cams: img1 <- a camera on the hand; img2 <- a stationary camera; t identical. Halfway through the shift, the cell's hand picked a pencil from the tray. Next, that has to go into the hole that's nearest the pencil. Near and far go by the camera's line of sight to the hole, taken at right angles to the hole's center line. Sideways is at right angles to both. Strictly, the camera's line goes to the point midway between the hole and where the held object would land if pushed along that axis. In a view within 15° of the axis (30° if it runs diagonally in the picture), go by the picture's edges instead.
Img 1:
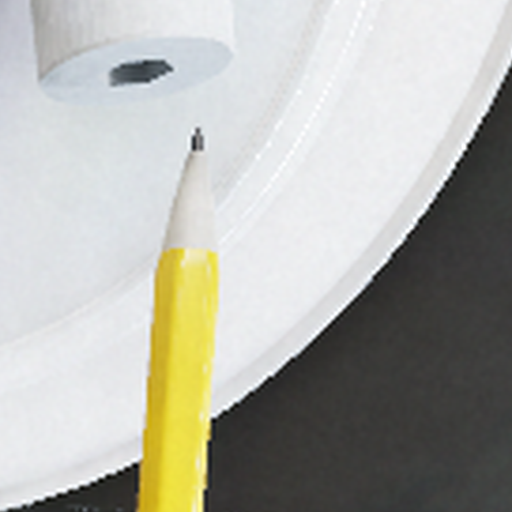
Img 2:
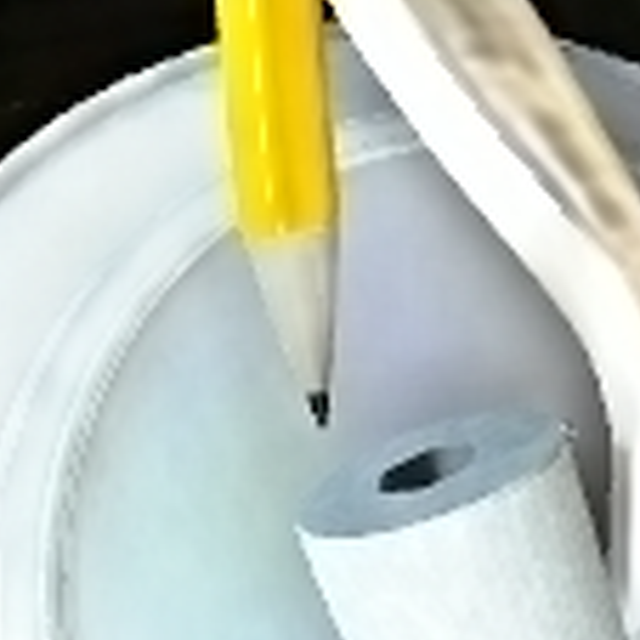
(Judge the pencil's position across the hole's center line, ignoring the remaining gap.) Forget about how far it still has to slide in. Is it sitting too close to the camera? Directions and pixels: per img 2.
Yes

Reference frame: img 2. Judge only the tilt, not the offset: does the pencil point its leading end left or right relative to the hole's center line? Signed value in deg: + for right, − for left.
-9

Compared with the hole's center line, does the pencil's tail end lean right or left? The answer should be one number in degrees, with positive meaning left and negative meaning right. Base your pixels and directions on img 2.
-9

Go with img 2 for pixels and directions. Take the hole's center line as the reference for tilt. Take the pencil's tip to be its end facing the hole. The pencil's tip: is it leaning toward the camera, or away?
toward

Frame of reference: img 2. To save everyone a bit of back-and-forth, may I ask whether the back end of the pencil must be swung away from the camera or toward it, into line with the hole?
Toward

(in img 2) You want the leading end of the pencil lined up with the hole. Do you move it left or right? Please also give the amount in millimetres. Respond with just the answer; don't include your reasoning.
right, 6.2 mm
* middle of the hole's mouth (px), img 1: (136, 73)
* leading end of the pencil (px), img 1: (198, 127)
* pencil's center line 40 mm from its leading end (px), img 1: (170, 493)
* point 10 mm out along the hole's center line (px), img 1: (144, 168)
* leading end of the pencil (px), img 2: (323, 427)
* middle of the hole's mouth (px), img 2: (426, 468)
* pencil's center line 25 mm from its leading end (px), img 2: (275, 68)
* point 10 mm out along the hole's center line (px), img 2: (385, 342)
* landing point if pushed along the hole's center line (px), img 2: (352, 506)
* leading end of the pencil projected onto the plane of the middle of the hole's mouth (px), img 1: (193, 67)

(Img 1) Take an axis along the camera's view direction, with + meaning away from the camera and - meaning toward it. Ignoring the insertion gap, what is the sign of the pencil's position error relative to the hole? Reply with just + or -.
+

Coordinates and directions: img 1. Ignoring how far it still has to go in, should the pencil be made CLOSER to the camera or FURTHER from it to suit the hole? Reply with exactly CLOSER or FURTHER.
CLOSER
